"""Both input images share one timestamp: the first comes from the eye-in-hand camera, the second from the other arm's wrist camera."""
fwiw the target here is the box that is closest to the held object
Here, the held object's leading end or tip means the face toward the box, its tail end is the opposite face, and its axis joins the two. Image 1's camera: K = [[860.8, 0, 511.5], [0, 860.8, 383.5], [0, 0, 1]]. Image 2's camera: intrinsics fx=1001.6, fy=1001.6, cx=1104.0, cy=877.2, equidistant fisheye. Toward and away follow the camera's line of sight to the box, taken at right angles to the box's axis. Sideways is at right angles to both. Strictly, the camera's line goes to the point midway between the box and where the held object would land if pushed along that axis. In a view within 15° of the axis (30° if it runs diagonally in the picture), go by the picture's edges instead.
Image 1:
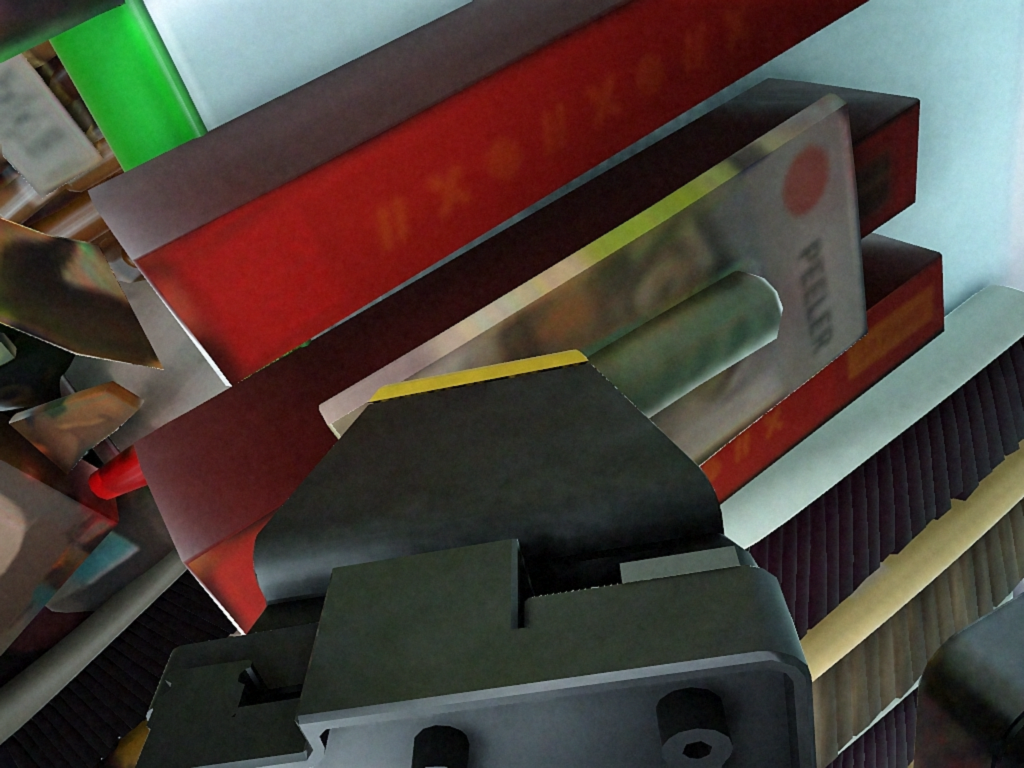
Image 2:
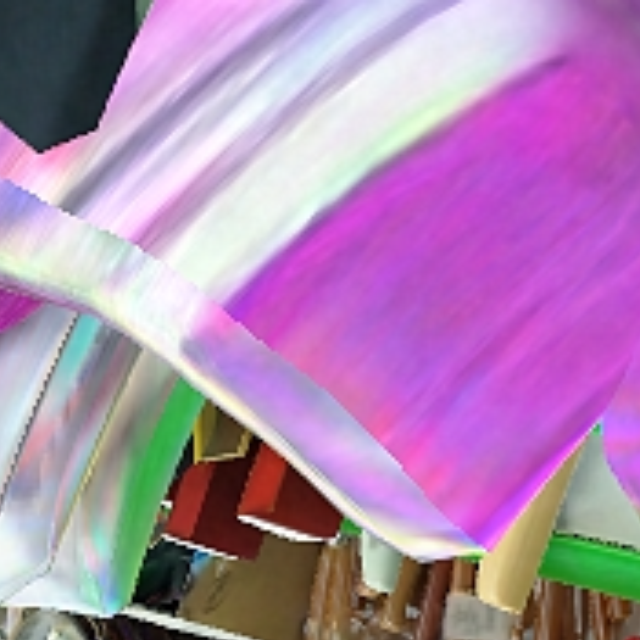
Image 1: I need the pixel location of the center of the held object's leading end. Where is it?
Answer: [640, 354]
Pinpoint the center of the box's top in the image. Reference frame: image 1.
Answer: [625, 346]
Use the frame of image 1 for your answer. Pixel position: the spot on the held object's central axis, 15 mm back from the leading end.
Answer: [684, 378]
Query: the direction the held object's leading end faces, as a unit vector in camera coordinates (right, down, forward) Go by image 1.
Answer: [-0.52, -0.38, 0.77]
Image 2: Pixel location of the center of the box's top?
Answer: [246, 348]
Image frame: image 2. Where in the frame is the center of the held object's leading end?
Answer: [245, 343]
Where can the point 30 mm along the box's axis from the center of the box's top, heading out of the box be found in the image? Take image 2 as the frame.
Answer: [210, 327]
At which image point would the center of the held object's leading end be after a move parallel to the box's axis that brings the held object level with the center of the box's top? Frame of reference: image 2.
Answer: [249, 346]
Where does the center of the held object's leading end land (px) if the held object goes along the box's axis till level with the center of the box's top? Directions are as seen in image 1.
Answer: [631, 349]
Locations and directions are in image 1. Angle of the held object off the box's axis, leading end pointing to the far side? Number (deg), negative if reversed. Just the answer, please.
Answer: 1
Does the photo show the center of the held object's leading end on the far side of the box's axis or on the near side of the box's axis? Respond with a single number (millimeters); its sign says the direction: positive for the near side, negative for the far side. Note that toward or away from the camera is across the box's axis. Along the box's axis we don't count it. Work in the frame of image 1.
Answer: -2.3
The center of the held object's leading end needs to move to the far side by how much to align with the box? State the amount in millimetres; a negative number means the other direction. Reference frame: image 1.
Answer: -2.3
